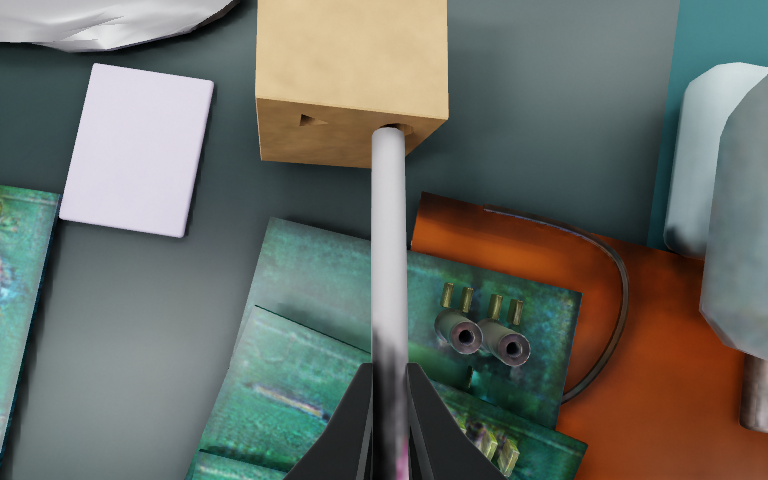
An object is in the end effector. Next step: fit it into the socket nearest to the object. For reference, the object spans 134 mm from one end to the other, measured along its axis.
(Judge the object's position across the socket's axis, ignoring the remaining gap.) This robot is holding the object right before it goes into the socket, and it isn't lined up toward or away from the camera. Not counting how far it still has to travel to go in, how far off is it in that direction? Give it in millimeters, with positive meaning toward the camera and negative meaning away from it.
+1.8 mm

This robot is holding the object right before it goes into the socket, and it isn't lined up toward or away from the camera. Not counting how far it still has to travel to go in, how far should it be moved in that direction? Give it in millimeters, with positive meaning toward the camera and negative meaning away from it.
-1.8 mm

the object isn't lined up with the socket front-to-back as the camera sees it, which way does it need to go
back, away from the camera

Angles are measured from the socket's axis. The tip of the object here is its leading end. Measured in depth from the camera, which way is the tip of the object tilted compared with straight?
Away from the camera

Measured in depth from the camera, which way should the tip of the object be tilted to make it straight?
Toward the camera

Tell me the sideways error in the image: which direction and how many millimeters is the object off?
Left, 2.4 mm

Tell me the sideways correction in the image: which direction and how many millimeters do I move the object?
Right, 2.4 mm

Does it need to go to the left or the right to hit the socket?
right
